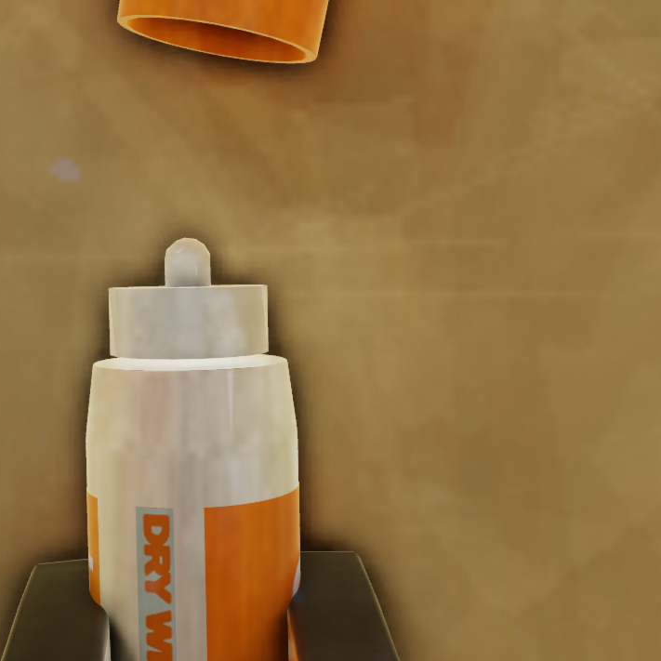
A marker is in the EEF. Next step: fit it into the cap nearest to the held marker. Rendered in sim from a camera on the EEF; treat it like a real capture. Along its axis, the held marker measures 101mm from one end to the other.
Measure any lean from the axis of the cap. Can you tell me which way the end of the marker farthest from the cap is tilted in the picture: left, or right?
Right
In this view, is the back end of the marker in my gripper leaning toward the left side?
No
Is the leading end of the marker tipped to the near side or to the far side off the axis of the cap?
Far side
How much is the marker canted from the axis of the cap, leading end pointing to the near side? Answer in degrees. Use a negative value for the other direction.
-3
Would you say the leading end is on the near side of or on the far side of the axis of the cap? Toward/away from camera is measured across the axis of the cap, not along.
Far side
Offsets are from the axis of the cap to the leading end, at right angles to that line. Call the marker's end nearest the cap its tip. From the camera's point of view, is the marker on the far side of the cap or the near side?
The far side
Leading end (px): (187,237)
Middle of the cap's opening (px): (217,40)
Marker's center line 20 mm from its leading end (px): (192,484)
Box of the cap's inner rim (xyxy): [127, 17, 307, 61]
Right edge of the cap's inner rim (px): (307,57)
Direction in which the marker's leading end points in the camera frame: [-0.02, -1.00, -0.06]
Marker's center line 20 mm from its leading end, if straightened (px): (144,478)
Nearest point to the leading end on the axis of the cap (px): (182,238)
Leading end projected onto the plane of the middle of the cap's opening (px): (220,46)
